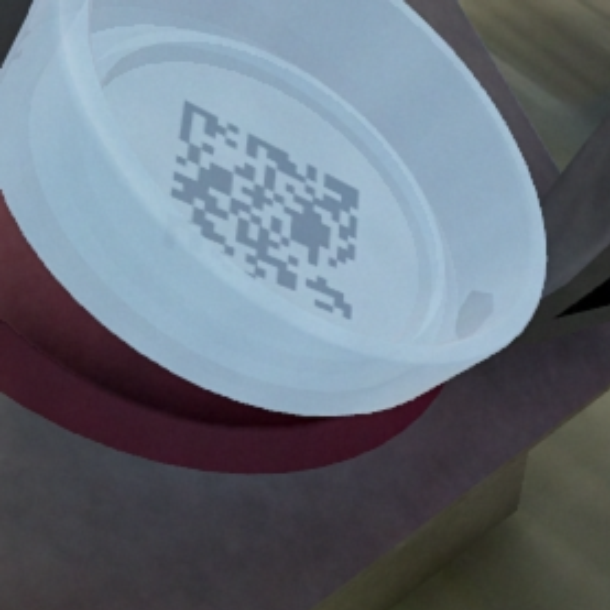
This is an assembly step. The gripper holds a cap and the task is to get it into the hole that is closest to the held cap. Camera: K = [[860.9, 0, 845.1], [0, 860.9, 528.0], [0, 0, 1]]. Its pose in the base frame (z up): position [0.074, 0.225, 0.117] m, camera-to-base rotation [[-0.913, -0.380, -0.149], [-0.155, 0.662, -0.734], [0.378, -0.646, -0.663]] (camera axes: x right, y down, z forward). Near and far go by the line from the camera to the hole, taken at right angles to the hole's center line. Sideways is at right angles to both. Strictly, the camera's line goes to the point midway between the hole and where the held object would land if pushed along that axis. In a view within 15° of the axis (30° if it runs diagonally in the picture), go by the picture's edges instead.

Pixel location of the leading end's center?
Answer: [266, 222]
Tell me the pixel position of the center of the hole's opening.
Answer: [221, 221]
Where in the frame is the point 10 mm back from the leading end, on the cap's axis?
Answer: [337, 160]
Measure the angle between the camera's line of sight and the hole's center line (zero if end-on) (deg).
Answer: 31°
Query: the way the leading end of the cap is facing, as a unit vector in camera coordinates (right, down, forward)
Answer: [-0.83, 0.27, 0.49]
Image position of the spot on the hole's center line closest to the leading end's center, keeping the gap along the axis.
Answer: [274, 168]
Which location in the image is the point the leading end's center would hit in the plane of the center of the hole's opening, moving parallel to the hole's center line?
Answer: [213, 271]
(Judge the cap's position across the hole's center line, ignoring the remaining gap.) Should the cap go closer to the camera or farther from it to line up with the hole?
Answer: Farther
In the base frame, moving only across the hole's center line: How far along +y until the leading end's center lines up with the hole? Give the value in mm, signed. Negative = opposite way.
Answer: -3.9
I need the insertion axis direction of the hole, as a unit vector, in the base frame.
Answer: [0.58, -0.19, -0.79]
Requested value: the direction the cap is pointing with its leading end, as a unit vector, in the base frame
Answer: [0.59, -0.05, -0.81]
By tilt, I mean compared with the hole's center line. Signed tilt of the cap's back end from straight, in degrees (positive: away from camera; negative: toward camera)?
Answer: +8°
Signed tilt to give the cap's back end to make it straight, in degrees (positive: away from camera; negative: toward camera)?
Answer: -8°
